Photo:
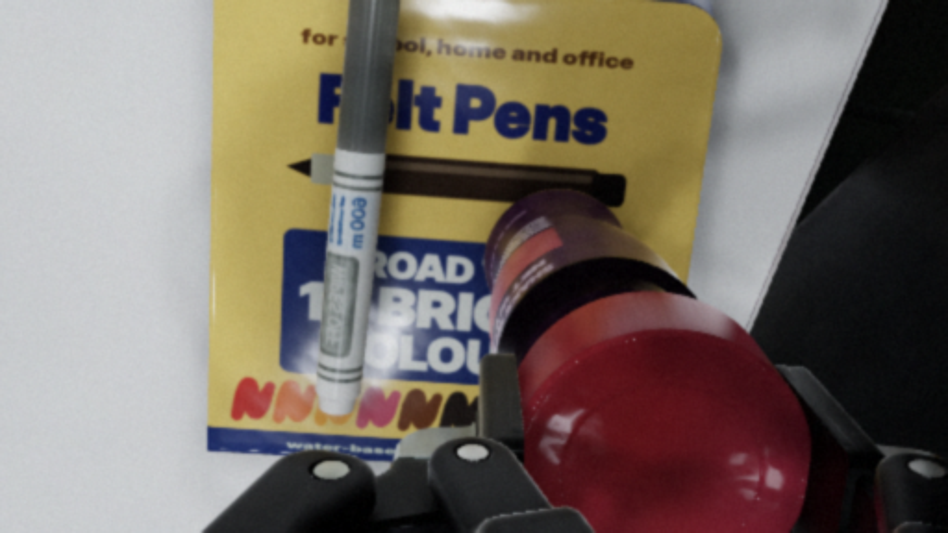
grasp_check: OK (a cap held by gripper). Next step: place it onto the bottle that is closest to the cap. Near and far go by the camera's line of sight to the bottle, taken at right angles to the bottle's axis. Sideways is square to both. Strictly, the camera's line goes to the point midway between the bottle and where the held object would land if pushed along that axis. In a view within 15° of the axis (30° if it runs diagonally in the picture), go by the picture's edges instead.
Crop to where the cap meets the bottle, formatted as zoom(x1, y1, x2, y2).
zoom(420, 23, 930, 533)
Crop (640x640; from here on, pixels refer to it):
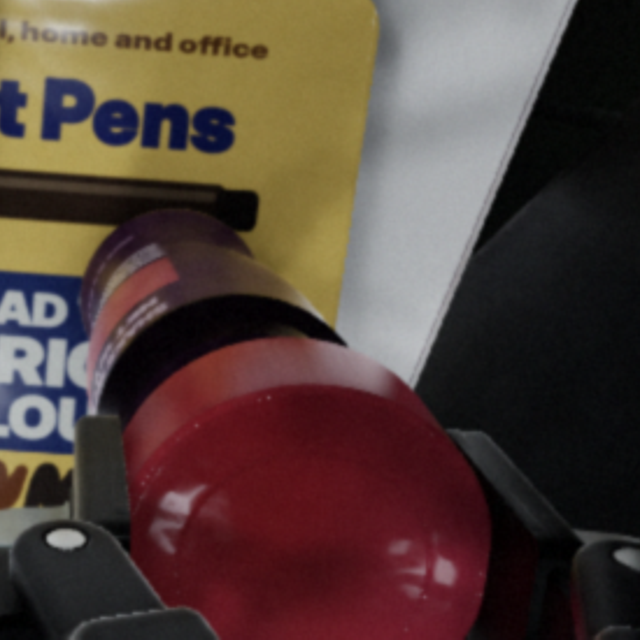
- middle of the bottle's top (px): (246, 452)
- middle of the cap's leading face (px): (277, 497)
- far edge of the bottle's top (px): (296, 553)
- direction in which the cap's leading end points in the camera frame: [0.03, -0.27, 0.96]
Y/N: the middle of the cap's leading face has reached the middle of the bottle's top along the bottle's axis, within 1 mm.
no
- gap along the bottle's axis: 25.1 mm
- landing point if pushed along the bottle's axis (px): (245, 434)
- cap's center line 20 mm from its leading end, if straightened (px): (311, 563)
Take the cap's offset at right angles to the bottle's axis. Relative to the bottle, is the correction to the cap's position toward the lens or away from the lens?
Away from the lens
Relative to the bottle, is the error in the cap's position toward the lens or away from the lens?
Toward the lens
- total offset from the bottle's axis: 3.3 mm
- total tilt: 3.5 deg
